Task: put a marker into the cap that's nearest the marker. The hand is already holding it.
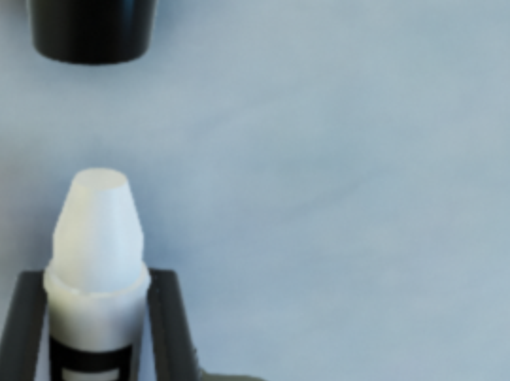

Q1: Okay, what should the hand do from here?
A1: Swing the marker's rear end 10° away from the viewer, pivoting on its leading end. Shift the marker 2 mm to the left and 3 mm away from the viewer. Then slide it straight in.
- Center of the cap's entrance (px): [90, 43]
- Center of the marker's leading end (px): [100, 178]
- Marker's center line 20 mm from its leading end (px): [96, 286]
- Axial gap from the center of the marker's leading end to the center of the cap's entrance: 20 mm
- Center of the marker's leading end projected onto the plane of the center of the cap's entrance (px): [105, 52]
